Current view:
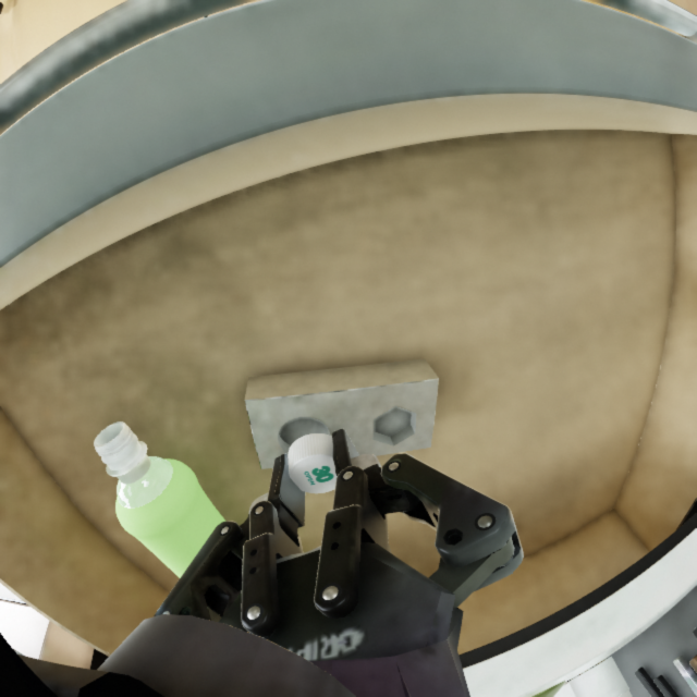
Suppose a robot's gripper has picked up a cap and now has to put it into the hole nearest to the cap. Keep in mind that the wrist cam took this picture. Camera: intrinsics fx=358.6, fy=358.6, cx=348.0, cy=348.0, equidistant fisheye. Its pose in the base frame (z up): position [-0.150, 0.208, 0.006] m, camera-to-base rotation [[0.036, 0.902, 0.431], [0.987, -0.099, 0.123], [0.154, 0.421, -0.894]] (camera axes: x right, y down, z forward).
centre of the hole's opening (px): (304, 438)
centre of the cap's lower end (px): (316, 454)
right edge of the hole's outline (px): (330, 435)
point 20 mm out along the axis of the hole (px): (306, 460)
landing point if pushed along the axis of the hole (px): (313, 428)
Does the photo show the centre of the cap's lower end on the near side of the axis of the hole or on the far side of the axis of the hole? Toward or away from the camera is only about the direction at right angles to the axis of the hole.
near side
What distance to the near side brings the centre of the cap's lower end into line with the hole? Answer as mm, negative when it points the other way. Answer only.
-6.4
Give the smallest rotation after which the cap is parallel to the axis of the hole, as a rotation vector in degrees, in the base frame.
[0, -2, 0]
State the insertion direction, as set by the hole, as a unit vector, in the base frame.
[0.00, 0.00, -1.00]
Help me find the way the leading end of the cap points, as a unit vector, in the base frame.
[-0.04, 0.01, -1.00]
